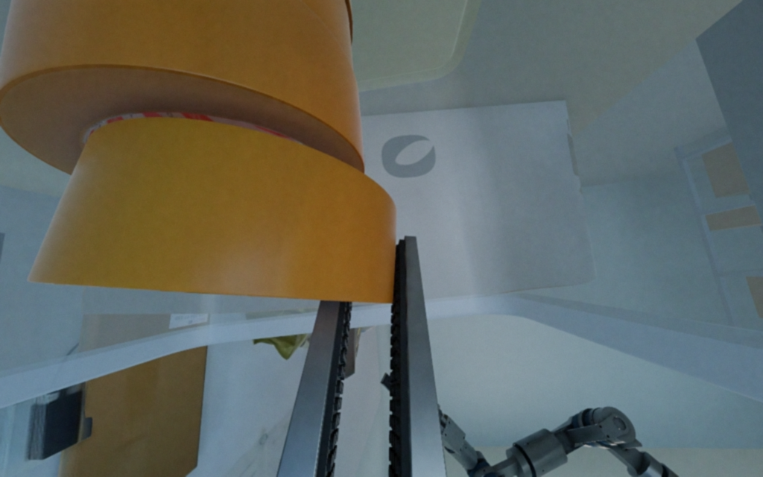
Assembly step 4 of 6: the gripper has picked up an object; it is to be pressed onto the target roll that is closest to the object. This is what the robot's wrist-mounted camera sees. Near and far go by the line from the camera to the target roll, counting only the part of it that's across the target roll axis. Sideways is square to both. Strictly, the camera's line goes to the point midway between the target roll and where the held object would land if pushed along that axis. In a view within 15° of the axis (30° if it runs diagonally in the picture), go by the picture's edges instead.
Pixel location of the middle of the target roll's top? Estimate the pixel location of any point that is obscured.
[237, 178]
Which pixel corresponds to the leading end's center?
[275, 207]
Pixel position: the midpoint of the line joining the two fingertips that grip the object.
[375, 254]
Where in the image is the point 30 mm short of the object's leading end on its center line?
[261, 280]
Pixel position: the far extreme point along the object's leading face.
[269, 233]
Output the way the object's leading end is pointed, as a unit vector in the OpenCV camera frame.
[0.06, -0.97, 0.25]
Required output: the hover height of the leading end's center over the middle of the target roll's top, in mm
11.4 mm
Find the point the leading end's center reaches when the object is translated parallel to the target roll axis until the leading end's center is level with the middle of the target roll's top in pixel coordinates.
[274, 181]
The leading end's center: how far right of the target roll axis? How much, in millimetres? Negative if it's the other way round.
13.7
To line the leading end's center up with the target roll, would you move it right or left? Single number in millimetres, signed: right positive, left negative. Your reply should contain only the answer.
-13.7
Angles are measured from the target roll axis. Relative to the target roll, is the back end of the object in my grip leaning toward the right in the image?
No
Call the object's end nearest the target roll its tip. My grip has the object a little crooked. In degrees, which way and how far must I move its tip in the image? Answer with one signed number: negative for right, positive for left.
10°
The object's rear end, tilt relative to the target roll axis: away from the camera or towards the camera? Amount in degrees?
Towards, 1 degree
